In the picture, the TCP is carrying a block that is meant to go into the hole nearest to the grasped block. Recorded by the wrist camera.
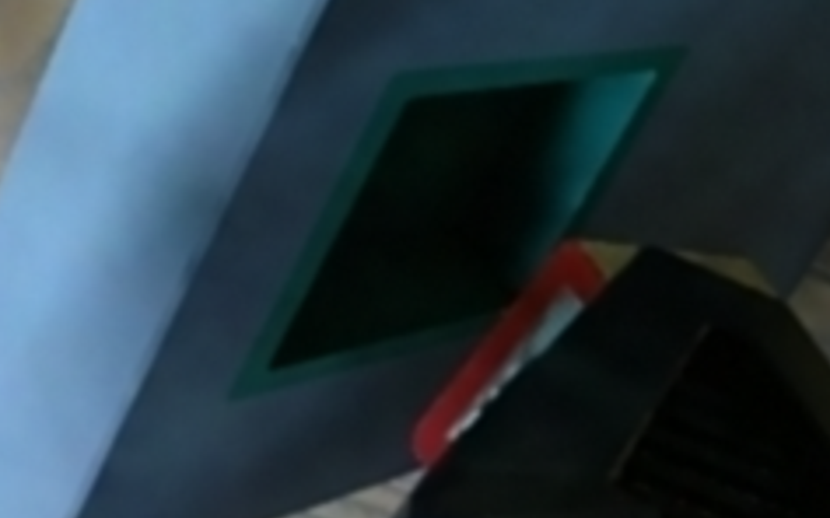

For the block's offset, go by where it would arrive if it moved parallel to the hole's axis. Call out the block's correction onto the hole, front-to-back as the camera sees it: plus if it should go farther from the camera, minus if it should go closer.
-16.5 mm
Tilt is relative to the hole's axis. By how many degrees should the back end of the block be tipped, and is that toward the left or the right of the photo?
5.8°, toward the right.
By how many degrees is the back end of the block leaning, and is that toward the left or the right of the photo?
5.8°, toward the left.
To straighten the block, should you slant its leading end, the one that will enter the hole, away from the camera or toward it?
toward
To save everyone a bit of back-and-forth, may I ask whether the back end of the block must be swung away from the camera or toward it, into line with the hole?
Away
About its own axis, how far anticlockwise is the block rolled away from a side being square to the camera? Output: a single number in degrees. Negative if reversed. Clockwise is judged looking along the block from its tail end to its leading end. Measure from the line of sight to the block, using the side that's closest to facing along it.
31.1
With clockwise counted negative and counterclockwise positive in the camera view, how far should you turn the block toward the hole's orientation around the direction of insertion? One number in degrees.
+10.2°
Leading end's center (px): (582, 339)
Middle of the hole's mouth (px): (471, 213)
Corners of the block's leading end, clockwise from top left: (566, 230), (744, 251), (596, 431), (405, 436)
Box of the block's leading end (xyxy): [405, 230, 744, 436]
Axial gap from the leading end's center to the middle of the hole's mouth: 12.1 mm
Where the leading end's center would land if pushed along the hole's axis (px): (517, 264)
